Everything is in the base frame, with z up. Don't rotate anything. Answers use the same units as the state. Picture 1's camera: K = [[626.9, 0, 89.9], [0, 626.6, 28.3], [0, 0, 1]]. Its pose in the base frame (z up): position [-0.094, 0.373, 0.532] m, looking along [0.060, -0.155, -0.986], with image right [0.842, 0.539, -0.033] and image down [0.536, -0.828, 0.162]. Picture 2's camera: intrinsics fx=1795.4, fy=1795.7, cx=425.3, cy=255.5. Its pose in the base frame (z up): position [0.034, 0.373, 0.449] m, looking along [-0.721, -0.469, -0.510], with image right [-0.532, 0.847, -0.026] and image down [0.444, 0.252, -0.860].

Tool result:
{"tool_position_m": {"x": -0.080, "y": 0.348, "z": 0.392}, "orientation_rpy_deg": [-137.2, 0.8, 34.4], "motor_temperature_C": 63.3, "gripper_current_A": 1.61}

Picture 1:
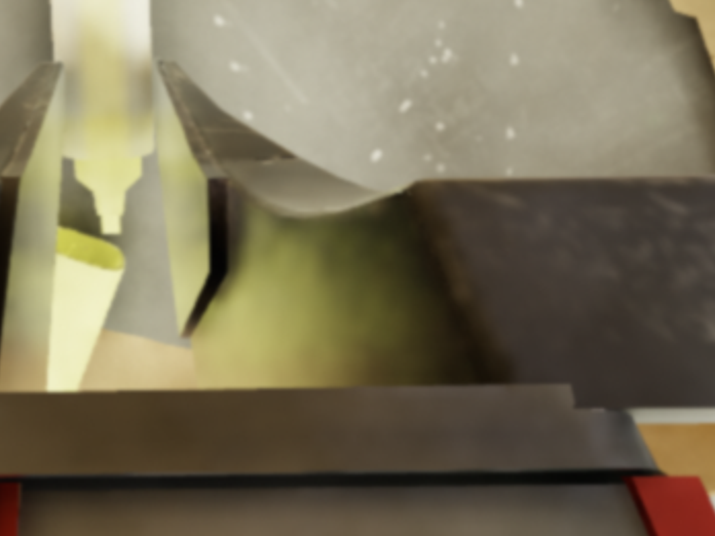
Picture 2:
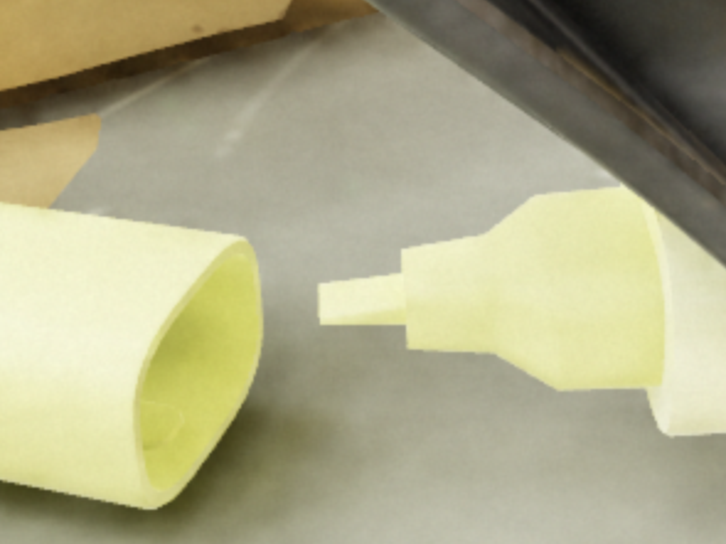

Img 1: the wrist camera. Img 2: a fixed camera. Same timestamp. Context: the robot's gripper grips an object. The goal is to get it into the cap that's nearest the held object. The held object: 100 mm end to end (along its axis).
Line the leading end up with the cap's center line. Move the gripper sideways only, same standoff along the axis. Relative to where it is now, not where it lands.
{"x": -0.004, "y": -0.001, "z": -0.010}
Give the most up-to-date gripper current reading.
1.61 A
